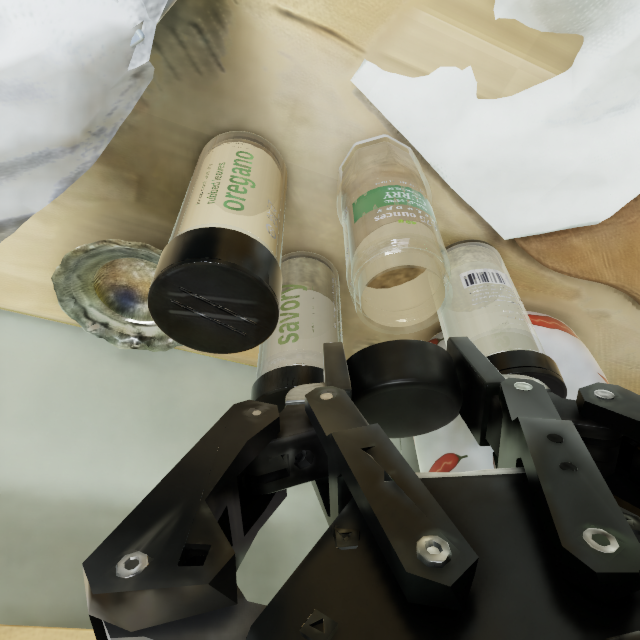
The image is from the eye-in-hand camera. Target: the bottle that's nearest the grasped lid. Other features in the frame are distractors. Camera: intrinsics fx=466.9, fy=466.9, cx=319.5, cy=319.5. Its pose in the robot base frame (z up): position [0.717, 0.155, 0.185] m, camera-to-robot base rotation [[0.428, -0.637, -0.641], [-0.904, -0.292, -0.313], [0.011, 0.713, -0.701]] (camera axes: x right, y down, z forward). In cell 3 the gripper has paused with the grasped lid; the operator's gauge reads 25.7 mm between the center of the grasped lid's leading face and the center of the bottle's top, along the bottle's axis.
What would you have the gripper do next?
Swing the grasped lid's rear end 6 degrees nearer to the camera, pivoting on its leading end. Shift the grasped lid 7.2 mm to the right and 9.2 mm nearer to the camera. Then guide it straight on.
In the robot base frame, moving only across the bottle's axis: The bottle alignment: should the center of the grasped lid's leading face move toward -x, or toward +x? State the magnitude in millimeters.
11.7 mm +x
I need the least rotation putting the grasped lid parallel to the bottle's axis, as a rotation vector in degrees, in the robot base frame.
[-4, 5, 0]
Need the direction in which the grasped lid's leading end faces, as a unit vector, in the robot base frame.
[0.08, 0.06, -0.99]
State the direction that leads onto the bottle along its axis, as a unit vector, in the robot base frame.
[0.00, 0.00, -1.00]
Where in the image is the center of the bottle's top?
(403, 301)
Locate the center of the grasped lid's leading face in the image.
(395, 372)
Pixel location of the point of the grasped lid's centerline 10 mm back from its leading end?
(399, 396)
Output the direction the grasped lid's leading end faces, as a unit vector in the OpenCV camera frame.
[-0.03, -0.78, 0.62]
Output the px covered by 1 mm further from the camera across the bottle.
1.9
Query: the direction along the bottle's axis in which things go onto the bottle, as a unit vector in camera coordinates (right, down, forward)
[-0.01, -0.71, 0.70]
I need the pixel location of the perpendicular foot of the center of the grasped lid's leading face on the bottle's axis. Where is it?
(413, 352)
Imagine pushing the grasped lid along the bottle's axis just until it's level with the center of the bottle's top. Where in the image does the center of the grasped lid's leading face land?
(387, 321)
